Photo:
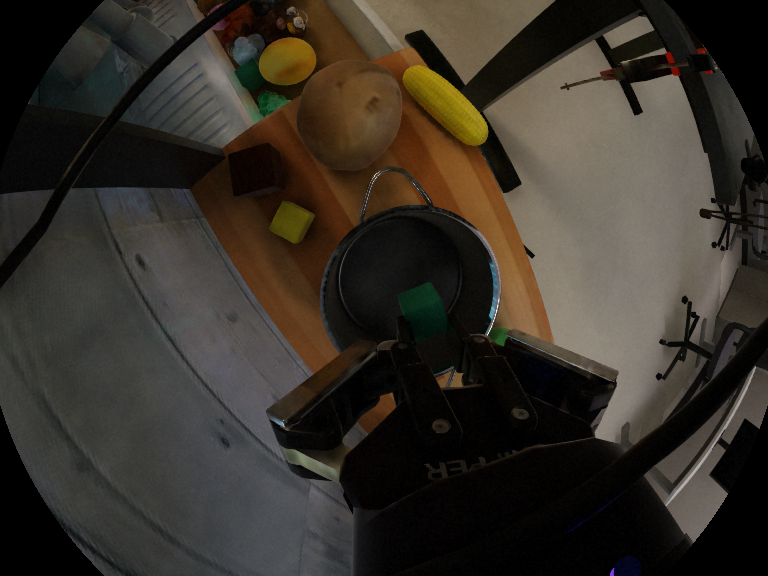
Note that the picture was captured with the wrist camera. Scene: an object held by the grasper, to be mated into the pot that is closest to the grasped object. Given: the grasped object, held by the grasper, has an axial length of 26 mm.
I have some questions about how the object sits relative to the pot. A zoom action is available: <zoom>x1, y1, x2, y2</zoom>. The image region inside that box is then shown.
<zoom>260, 80, 590, 410</zoom>
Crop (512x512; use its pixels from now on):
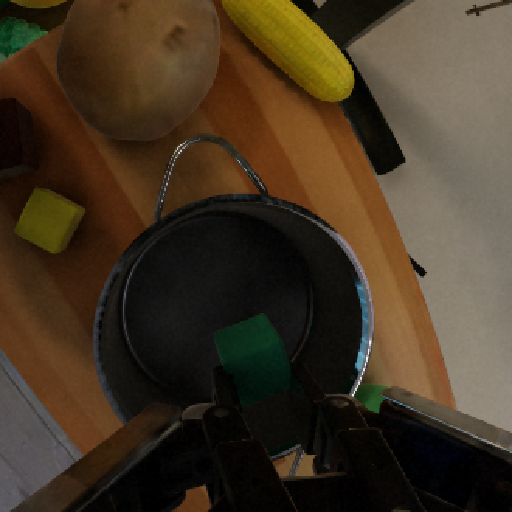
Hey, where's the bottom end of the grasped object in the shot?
(246, 344)
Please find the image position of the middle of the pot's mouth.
(243, 345)
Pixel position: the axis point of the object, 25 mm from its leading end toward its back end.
(260, 374)
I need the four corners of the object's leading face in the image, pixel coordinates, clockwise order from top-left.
(211, 332), (263, 311), (278, 356), (229, 376)
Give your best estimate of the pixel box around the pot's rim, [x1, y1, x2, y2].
[101, 202, 367, 463]
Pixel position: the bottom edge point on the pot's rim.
(237, 463)
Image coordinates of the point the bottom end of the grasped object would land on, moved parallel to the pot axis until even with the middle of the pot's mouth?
(245, 343)
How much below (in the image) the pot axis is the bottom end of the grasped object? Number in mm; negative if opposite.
-0.9
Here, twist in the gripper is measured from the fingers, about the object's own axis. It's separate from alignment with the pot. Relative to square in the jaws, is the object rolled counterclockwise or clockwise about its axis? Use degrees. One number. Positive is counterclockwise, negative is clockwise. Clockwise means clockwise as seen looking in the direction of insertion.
19.5
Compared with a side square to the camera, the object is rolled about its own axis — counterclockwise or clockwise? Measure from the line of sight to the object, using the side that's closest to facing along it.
clockwise
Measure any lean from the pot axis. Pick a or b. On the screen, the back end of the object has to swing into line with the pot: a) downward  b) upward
b
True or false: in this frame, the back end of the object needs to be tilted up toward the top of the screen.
True
